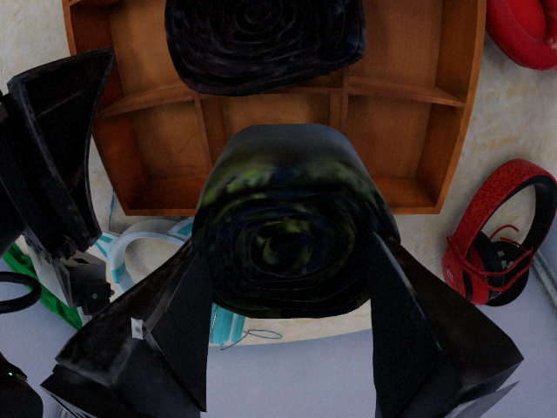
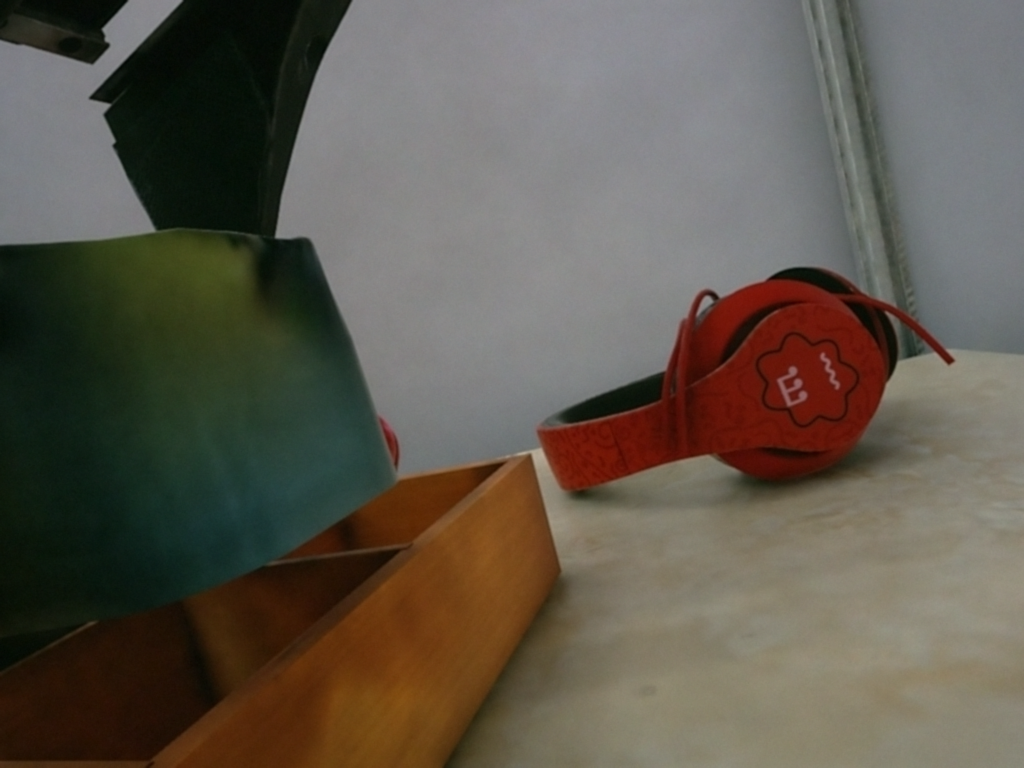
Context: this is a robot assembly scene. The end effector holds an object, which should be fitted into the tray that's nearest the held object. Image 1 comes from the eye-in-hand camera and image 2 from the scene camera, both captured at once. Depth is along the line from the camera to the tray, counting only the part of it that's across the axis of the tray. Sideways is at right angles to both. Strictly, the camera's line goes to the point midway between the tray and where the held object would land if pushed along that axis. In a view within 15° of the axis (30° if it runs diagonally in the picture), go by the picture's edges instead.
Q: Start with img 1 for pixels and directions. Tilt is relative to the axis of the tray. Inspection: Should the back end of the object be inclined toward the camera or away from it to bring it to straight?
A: The back end should be inclined 3° away from the camera.

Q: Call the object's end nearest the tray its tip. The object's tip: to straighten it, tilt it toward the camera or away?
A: Toward, by 3°.

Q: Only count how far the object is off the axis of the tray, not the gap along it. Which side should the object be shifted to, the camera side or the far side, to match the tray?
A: The camera side, 10.7 mm.

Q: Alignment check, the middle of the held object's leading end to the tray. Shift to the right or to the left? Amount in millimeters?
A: 11.5 mm left

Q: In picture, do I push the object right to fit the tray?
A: No

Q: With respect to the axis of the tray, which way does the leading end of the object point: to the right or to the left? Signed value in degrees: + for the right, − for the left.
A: 0

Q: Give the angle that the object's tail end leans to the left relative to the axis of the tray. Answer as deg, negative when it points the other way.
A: 0
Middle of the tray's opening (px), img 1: (273, 157)
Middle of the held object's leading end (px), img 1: (290, 188)
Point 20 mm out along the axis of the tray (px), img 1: (271, 174)
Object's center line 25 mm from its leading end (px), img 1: (291, 213)
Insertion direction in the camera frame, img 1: [0.04, -0.63, 0.78]
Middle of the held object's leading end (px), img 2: (215, 546)
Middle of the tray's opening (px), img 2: (164, 640)
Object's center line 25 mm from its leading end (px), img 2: (181, 445)
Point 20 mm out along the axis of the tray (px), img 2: (138, 558)
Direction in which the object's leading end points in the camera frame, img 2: [0.29, 0.95, 0.06]
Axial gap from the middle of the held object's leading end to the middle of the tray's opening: 17.1 mm
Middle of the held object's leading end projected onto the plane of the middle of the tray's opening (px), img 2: (236, 614)
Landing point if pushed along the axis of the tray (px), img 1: (290, 173)

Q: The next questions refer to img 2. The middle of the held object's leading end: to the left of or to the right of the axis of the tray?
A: Right
